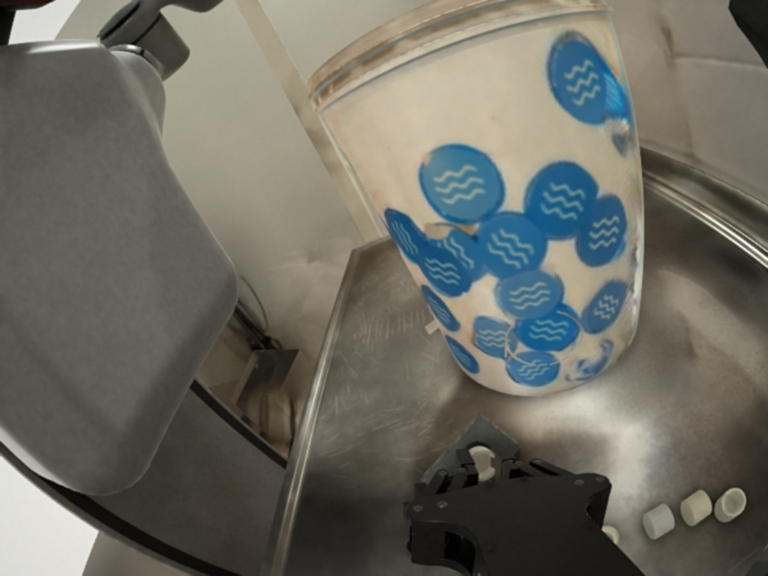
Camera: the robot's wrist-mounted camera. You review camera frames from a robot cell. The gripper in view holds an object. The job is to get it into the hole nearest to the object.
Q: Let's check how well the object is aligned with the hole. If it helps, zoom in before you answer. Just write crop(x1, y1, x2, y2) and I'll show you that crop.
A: crop(410, 410, 510, 510)
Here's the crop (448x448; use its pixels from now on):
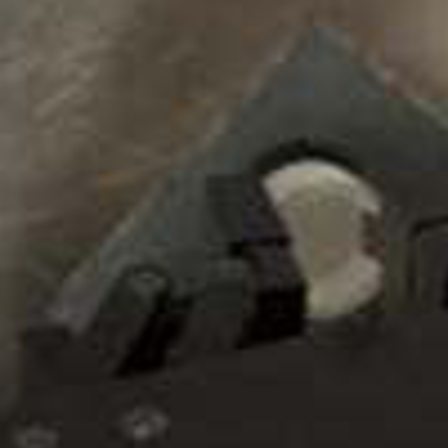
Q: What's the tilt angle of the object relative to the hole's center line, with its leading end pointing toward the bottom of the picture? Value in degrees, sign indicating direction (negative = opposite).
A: +3
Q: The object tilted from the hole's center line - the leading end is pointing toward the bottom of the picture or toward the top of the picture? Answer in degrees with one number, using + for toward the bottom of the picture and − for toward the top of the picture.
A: +3
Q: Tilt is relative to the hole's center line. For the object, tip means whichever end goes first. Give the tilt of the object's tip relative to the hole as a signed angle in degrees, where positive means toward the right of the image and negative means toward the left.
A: -10°
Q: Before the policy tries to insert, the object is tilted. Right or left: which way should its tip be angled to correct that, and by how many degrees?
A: Right, 10 degrees
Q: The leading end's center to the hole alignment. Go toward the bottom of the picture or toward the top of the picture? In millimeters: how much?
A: 0 mm
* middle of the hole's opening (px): (299, 203)
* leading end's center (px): (303, 227)
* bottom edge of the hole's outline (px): (297, 265)
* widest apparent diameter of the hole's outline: 133 px
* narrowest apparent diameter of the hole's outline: 122 px
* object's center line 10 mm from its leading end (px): (320, 242)
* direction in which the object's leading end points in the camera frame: [0.05, 0.30, 0.95]
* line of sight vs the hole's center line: 15°
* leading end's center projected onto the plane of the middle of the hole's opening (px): (299, 201)
